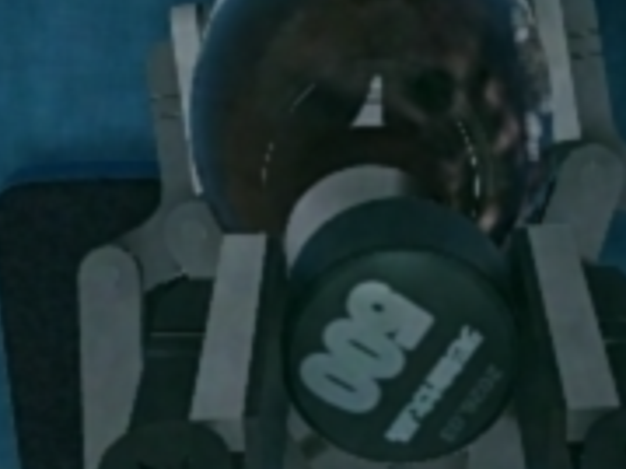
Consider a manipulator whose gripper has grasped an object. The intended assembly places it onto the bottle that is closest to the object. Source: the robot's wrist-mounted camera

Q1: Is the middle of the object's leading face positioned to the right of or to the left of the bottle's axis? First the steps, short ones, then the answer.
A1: Leading end at [398, 301], bottle at [371, 246]
Gap along the axis ≈ 23.2 mm
Pushed straight on, it lands at [395, 227]
Its miss has a component of 24.9 px right
Scale that way ≈ 7.19 px/mm
Offset = 24.9 / 7.19 = 3.5 mm
Final answer: right
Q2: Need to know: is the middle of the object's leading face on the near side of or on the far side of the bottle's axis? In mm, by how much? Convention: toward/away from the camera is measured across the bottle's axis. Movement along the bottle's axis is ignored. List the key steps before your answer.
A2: Leading end at [398, 301], bottle at [371, 246]
Gap along the axis ≈ 23.2 mm
Pushed straight on, it lands at [395, 227]
Its miss has a component of 18.4 px to the near side
Scale that way ≈ 6.61 px/mm
Offset = 18.4 / 6.61 = 2.8 mm
Final answer: 2.8 mm to the near side
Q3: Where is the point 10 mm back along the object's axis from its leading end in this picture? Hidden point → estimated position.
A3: [400, 338]
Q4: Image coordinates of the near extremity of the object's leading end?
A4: [397, 195]
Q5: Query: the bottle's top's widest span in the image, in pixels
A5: 173
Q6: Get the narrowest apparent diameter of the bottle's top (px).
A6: 158
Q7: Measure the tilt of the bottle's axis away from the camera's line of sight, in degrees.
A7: 24
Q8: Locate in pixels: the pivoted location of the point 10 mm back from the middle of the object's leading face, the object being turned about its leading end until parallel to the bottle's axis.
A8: [399, 339]
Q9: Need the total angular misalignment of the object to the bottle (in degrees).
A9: 0
